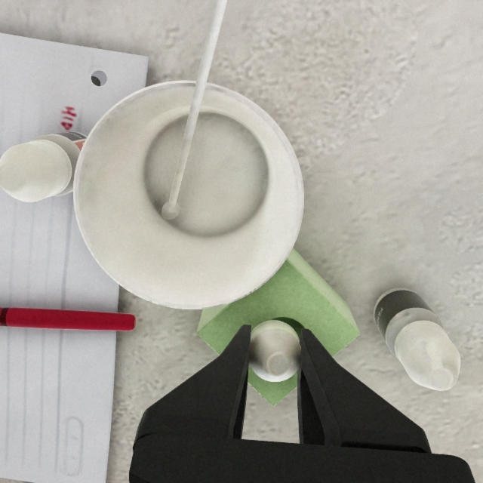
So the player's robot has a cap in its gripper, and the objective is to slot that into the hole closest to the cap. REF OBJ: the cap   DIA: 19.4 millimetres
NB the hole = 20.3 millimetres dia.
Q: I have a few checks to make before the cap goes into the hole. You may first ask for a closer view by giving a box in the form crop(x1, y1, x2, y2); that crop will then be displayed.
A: crop(230, 290, 350, 410)
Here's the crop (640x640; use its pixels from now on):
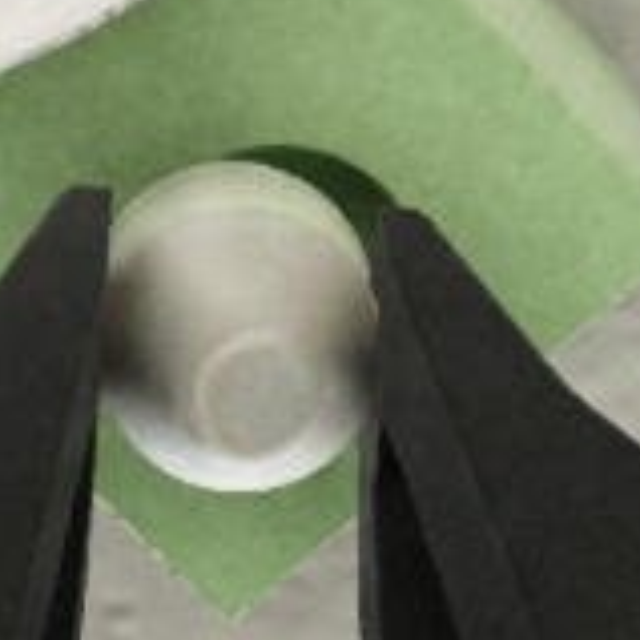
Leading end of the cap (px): (231, 300)
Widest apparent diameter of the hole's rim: 290 px
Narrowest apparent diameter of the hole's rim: 266 px
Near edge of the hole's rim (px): (267, 145)
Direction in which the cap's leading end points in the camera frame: [0.03, -0.02, 1.00]
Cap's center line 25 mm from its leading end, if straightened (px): (241, 476)
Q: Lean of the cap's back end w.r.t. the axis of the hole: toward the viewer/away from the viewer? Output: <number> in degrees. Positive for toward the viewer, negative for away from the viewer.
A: 13
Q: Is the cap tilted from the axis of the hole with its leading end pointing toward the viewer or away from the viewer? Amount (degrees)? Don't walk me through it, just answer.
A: Away, 13°
